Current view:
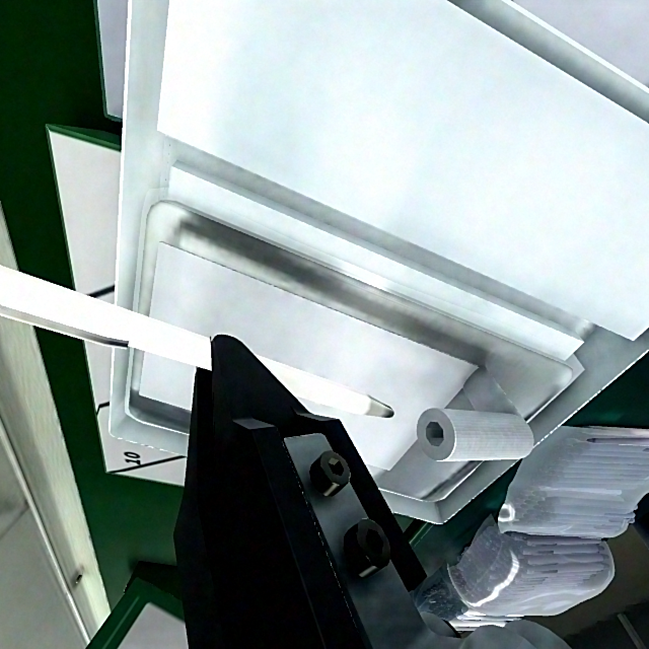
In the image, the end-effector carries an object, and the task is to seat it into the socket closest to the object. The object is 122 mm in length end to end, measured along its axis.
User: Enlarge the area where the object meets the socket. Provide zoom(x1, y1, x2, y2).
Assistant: zoom(300, 330, 460, 490)
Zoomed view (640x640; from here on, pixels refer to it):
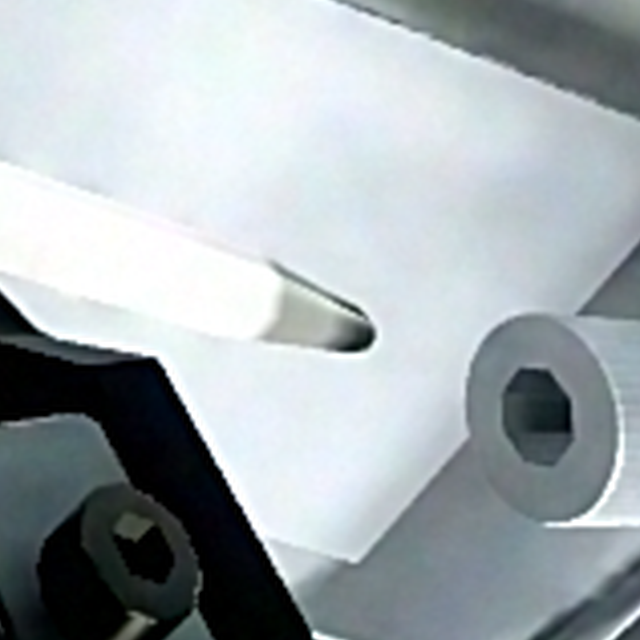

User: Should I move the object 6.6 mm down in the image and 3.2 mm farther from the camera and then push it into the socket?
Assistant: No. Swing the object's rear end 10 deg down in the image and 6 deg farther from the camera, pivoting on its leading end. Then make that move, and push it straight in.
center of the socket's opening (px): [536, 416]
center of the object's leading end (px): [364, 335]
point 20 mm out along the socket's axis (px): [377, 412]
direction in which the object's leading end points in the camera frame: [0.81, 0.37, 0.45]

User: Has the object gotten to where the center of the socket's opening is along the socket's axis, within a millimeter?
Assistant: no
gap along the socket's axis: 23.8 mm
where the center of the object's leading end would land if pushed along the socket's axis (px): [556, 346]
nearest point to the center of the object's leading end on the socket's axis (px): [344, 411]
